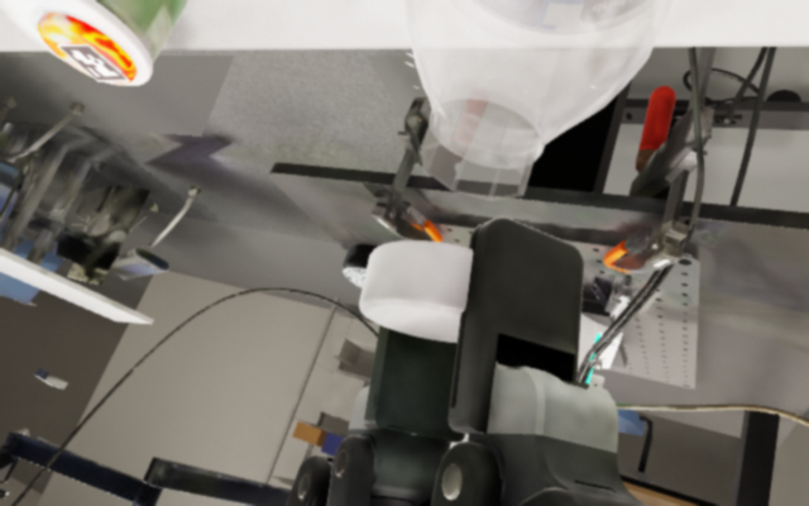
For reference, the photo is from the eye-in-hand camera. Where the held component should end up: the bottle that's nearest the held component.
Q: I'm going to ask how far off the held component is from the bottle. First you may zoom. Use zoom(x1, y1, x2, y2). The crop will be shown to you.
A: zoom(310, 110, 580, 380)
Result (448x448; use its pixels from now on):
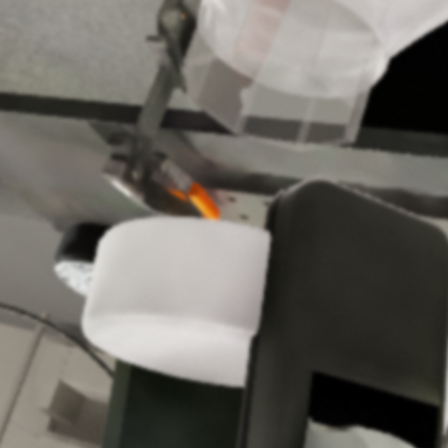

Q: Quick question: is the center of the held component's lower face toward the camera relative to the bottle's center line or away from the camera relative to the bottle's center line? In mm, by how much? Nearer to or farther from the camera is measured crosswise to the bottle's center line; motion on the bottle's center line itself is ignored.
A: Away, 2.7 mm

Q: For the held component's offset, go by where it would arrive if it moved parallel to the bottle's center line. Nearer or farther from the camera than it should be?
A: farther
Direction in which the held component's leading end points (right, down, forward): [0.18, -0.92, 0.33]
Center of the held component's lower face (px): [219, 261]
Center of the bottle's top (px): [271, 102]

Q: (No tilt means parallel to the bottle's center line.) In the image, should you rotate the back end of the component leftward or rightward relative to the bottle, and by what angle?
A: Leftward, 8°

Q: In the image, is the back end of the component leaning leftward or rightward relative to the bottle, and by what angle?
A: Rightward, 8°
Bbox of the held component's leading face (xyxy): [100, 212, 342, 301]

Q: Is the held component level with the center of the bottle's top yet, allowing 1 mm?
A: No
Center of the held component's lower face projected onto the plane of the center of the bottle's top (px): [269, 112]
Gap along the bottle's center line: 21.1 mm
